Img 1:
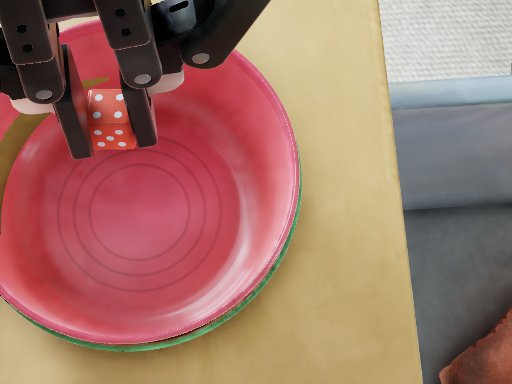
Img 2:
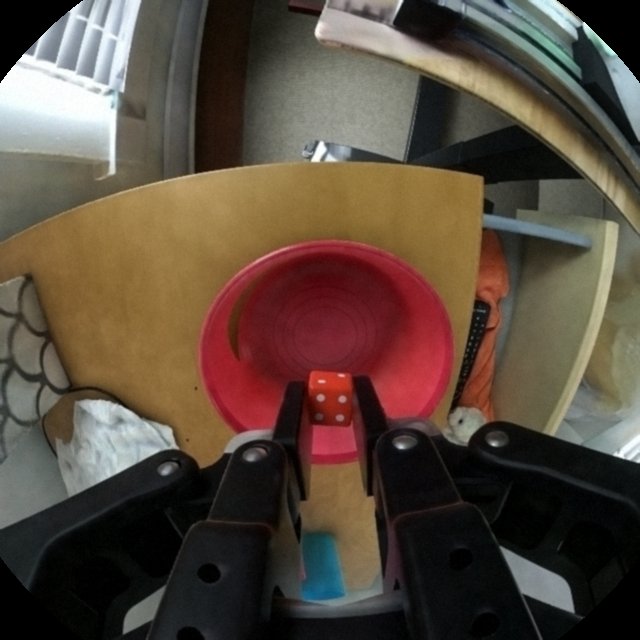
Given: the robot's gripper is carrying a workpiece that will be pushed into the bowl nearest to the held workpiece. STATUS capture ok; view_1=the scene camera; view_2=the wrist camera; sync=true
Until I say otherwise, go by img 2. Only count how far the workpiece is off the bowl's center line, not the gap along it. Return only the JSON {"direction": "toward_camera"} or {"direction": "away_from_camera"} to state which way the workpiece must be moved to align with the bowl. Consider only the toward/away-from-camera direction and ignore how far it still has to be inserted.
{"direction": "away_from_camera"}
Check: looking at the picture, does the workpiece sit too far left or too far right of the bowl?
Too far left
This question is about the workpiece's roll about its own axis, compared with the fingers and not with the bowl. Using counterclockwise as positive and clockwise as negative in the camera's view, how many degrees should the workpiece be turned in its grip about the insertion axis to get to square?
+9.9°
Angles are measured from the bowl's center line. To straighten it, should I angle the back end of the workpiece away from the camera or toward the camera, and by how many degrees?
Away from the camera, 13.4 degrees
